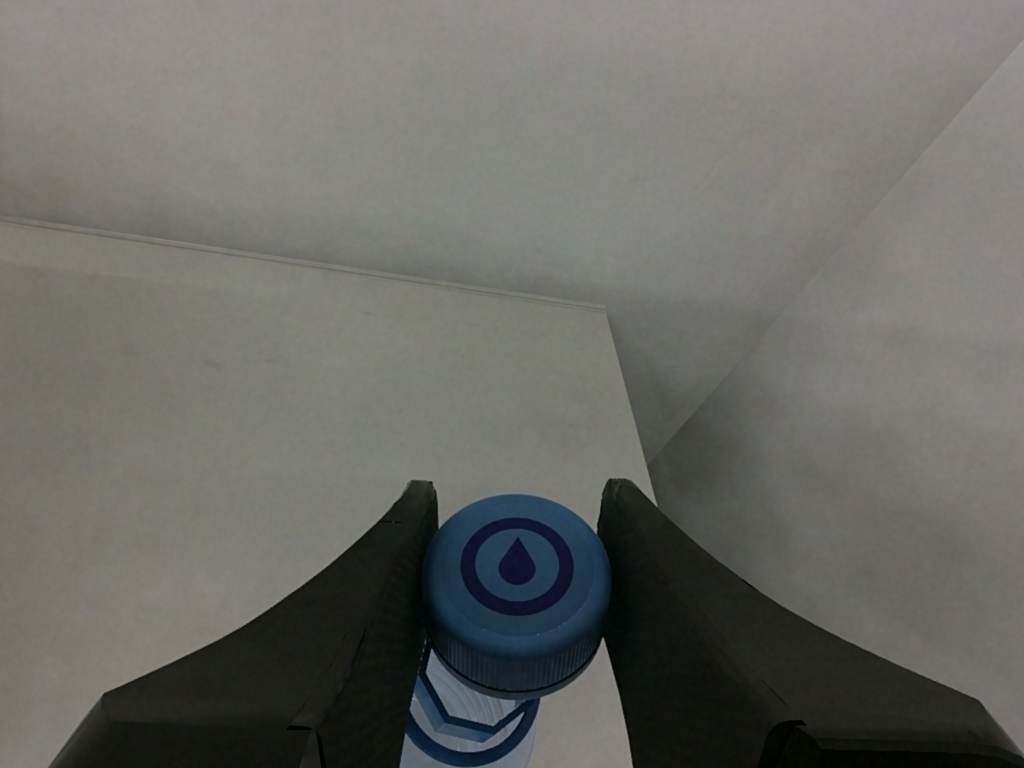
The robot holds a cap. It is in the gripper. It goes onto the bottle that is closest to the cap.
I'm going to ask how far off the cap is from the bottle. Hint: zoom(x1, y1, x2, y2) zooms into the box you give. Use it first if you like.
zoom(330, 368, 730, 768)
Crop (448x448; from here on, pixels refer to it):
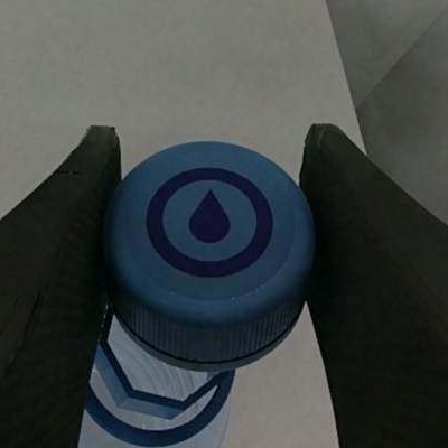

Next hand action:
Tilt the cap's tail end 14° right and 11° down in the image, pivoting on its leading end. Move the cap 3.3 mm down in the image. Then slide it straight on.

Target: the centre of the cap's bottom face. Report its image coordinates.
(207, 268)

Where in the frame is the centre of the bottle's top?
(169, 329)

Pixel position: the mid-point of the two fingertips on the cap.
(207, 185)

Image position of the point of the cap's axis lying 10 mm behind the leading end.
(208, 231)

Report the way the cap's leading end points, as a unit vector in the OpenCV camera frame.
[-0.02, 0.77, 0.63]

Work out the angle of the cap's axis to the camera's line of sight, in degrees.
30°

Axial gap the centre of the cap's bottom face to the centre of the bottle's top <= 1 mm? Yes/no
No

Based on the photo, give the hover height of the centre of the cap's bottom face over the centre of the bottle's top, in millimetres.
22.9 mm

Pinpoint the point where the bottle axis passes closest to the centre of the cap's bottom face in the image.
(205, 290)

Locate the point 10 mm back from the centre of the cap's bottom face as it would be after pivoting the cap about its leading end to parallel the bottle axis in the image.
(226, 245)

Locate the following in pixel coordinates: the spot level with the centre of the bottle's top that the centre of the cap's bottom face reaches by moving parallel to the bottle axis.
(171, 309)
